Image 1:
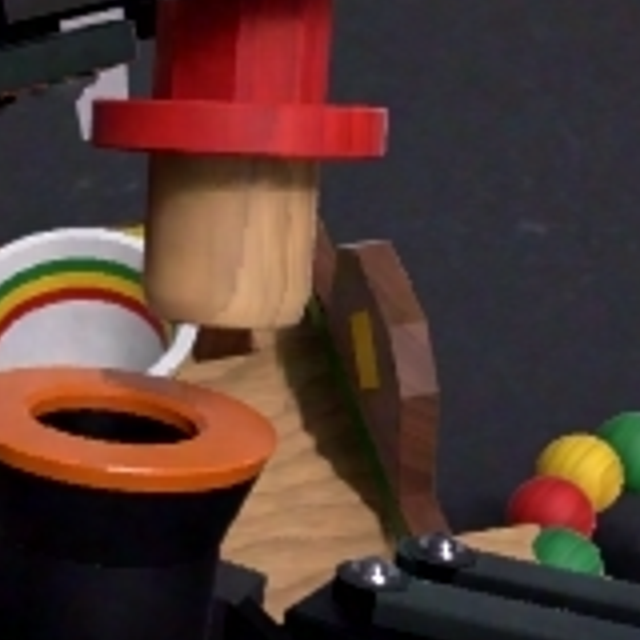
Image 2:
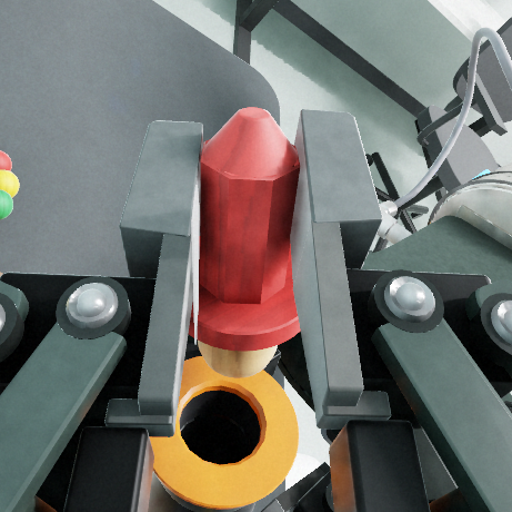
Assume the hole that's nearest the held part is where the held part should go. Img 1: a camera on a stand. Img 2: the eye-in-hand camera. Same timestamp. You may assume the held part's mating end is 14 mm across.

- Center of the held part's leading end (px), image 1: (222, 319)
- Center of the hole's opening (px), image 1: (114, 413)
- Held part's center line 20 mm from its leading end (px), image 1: (239, 78)
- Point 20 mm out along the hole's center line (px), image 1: (142, 182)
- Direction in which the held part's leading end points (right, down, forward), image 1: [-0.04, 0.98, 0.17]
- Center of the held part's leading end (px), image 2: (237, 348)
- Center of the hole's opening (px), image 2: (221, 420)
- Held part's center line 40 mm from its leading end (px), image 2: (251, 150)
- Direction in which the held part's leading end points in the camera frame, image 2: [-0.07, 0.84, 0.54]
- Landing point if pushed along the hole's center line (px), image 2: (228, 380)
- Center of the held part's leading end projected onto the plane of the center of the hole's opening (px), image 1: (208, 419)
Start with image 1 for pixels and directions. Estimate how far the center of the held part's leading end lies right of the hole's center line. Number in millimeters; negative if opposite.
8.0
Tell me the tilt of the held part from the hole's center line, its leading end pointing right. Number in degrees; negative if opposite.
4
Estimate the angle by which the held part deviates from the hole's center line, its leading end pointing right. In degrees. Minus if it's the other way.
4
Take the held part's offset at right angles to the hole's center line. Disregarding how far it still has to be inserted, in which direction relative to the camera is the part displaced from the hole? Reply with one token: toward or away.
away
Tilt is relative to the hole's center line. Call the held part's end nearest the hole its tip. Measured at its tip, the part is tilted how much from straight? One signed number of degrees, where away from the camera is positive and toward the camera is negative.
-7°
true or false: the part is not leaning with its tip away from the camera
true
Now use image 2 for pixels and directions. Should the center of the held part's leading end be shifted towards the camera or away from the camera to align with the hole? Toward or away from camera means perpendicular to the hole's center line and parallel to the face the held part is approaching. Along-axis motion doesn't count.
Towards
